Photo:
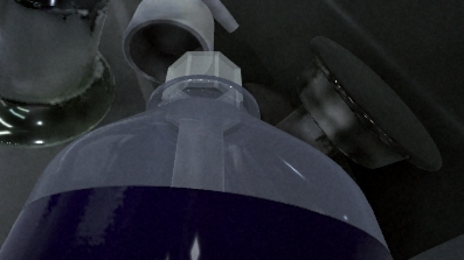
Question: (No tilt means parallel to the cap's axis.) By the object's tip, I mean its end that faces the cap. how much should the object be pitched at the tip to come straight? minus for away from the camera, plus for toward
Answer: +3°

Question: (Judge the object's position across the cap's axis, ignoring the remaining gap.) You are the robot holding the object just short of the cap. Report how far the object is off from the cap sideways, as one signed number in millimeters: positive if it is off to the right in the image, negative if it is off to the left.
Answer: +10 mm
